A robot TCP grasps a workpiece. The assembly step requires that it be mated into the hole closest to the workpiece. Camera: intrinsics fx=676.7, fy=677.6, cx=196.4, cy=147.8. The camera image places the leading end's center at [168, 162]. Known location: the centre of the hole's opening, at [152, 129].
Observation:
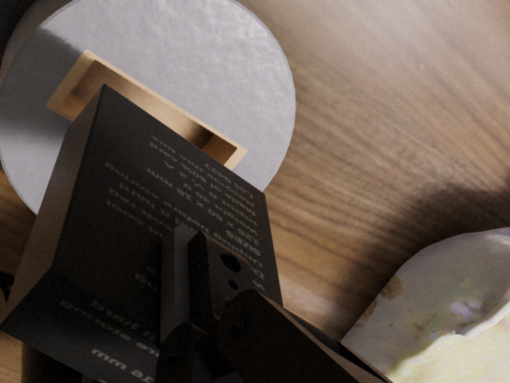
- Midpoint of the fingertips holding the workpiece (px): [165, 302]
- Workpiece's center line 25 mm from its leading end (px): [166, 204]
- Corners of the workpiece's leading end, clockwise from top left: [104, 81], [266, 193], [225, 234], [66, 130]
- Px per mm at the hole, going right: 2.5
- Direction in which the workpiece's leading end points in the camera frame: [0.00, -0.50, 0.87]
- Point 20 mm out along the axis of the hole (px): [160, 154]
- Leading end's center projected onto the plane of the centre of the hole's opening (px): [153, 115]
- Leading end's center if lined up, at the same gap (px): [167, 177]
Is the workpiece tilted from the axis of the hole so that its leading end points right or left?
Right
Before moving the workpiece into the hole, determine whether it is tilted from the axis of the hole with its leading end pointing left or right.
Right
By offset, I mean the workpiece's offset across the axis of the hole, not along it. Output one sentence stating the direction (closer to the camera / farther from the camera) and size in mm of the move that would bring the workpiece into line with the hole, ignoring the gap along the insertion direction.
Move it 6 mm farther from the camera.
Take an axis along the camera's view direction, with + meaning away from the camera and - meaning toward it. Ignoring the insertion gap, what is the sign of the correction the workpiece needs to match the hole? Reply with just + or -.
+
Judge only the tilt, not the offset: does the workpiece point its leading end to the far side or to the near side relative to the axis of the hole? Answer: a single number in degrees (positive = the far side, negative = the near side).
+3
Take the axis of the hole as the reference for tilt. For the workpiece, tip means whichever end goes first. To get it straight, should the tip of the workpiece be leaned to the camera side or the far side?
Lean it 3° to the camera side.
